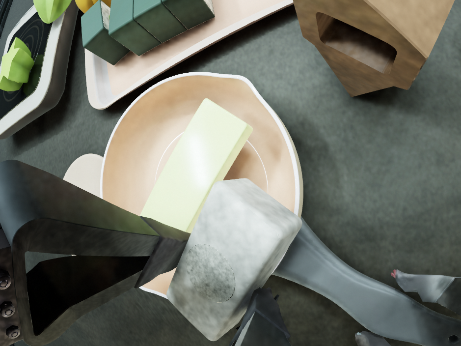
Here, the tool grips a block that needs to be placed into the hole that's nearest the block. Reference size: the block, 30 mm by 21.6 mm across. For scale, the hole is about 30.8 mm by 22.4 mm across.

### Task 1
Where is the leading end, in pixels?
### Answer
[261, 200]

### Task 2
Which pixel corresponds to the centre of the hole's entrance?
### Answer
[354, 44]

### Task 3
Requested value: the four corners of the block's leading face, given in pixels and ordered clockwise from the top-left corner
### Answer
[214, 178], [247, 175], [306, 219], [282, 233]

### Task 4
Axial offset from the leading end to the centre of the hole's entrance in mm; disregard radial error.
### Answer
63.4 mm

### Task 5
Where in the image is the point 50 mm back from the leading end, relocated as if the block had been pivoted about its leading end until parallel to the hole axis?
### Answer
[199, 304]

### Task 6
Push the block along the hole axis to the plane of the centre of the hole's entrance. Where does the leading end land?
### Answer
[354, 50]

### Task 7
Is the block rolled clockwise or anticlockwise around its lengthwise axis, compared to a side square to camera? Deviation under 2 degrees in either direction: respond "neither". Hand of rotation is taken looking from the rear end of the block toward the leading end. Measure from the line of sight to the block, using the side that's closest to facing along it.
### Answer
anticlockwise

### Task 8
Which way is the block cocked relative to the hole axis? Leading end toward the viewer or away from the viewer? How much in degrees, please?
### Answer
toward, 12 degrees

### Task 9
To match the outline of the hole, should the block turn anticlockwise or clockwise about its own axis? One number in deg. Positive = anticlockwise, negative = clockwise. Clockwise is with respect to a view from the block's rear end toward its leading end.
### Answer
-8

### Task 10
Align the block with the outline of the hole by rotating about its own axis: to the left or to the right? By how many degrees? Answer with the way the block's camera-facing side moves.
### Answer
right, 8 degrees

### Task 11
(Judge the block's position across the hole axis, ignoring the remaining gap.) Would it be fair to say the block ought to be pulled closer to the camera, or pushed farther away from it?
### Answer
pulled

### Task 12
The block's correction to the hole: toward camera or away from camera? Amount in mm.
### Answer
Toward camera, 4.5 mm.

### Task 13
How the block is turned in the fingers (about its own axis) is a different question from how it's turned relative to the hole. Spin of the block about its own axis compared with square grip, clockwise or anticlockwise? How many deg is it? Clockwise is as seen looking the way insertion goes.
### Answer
anticlockwise, 7 degrees
